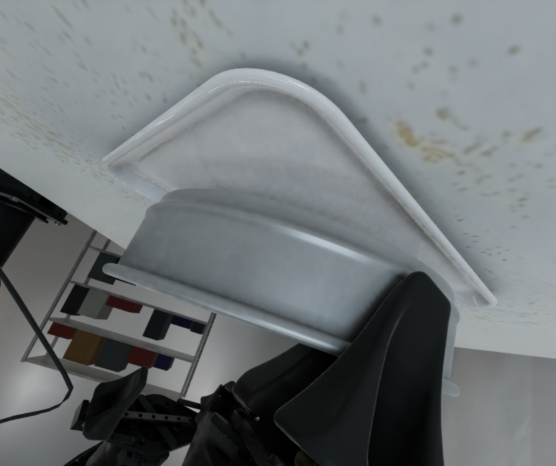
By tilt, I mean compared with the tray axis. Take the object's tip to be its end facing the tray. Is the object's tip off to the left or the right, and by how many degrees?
The right, 2°
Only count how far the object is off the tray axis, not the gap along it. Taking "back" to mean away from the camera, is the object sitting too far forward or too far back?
too far forward
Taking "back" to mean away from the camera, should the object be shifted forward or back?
back
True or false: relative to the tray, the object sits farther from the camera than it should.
False
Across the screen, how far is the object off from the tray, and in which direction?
3.5 mm to the left
